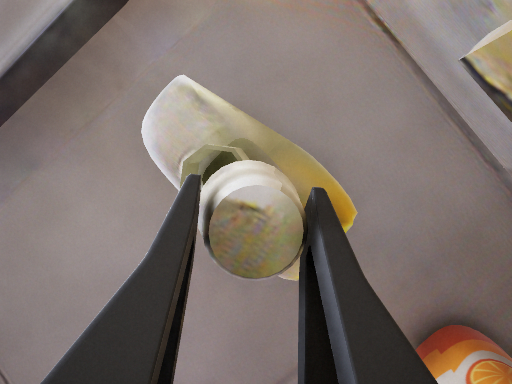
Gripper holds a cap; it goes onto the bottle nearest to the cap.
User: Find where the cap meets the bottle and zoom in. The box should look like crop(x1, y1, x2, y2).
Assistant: crop(140, 120, 370, 350)
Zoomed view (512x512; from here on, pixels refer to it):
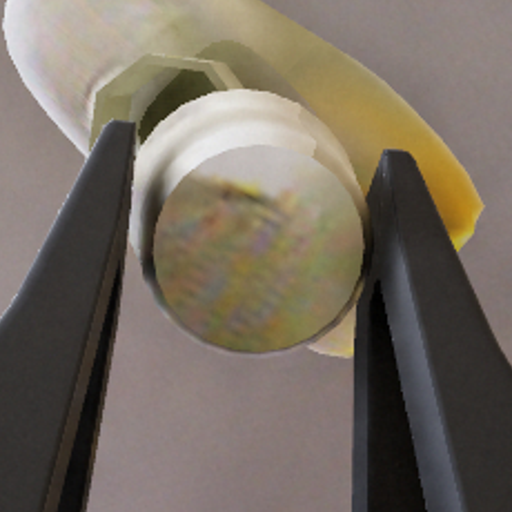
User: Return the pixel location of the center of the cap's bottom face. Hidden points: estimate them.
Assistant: (241, 203)
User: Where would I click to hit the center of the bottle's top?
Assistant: (167, 134)
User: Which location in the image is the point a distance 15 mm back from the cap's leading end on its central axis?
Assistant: (250, 227)
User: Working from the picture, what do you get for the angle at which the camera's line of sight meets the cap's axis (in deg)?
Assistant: 12
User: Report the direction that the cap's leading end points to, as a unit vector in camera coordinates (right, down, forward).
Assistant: [-0.09, -0.15, 0.98]
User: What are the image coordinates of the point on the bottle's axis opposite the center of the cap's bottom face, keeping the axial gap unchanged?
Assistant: (143, 143)
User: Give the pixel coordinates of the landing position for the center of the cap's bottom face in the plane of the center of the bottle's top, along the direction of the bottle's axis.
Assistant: (254, 187)
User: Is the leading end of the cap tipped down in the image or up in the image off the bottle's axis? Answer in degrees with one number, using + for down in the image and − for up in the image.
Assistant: -4
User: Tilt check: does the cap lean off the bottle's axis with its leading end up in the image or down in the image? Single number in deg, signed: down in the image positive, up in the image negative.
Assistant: -4
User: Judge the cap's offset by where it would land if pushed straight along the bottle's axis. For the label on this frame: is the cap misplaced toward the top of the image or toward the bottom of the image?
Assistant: Bottom
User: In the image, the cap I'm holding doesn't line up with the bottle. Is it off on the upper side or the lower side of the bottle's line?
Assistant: lower
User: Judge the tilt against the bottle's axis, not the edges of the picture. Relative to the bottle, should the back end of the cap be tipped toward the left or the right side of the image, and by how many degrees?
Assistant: Toward the left side, 10 degrees
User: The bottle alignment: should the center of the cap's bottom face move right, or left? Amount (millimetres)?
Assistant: 12.8 mm left
